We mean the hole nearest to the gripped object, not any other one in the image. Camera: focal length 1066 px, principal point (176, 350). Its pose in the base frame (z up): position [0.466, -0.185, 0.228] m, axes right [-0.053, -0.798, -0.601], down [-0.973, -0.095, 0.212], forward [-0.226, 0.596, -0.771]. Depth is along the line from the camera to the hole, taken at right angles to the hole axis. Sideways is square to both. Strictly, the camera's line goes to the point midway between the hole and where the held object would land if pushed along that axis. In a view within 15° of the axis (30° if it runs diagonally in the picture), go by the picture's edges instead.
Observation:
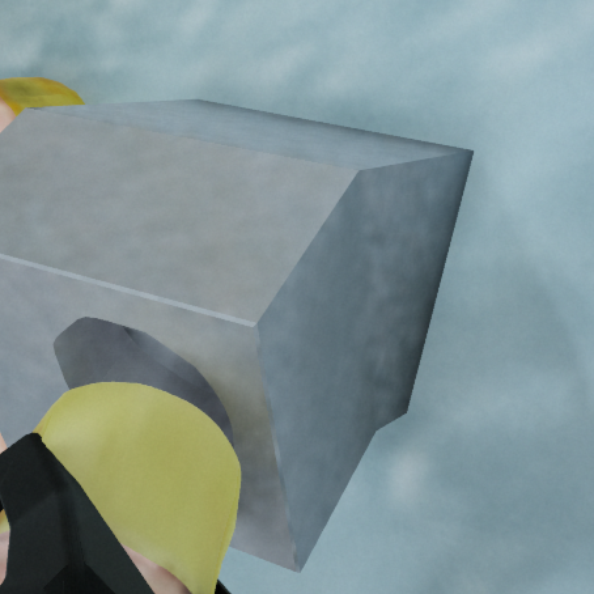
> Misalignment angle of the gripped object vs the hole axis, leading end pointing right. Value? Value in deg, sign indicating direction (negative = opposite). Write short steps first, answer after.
Leading end at (146, 439)
10 mm back along its center line: (130, 484)
If it were straight, that would be at (117, 481)
The difference has a component of 12.4 px right
At about 5.83 px/mm, that's 12.4 / 5.83 = 2.1 mm
Its tail end leans asin(2.1 / 10) = 12° that way, so its leading end points left
Final answer: -12
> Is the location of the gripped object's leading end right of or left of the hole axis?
right
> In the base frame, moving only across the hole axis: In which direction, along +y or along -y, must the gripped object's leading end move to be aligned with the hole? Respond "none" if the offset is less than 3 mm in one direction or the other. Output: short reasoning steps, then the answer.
Move right ≈ -4.8 mm, along [-0.60, -0.71, -0.36]
Move farther from the camera ≈ 6.5 mm, along [-0.61, 0.70, -0.37]
y: -4.8 × -0.71 + 6.5 × 0.7 = 8.0 mm
Final answer: +y
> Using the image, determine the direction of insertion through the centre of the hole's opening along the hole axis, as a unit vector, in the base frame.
[0.52, 0.00, -0.85]
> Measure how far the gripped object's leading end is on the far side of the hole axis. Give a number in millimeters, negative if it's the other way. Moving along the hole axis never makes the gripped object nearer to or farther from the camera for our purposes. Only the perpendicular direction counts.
-6.5
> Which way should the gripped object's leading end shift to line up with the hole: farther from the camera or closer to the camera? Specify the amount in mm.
6.5 mm farther
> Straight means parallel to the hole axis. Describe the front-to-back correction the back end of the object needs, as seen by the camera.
Leaning away from the camera
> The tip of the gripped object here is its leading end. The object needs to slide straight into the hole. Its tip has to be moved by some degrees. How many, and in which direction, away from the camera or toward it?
9 degrees, toward the camera.
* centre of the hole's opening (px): (144, 397)
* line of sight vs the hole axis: 60°
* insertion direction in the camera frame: [0.49, -0.69, 0.54]
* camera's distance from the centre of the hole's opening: 20.0 cm
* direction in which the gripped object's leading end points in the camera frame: [0.26, -0.72, 0.65]
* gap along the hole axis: 10.4 mm
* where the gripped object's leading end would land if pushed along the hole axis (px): (175, 397)
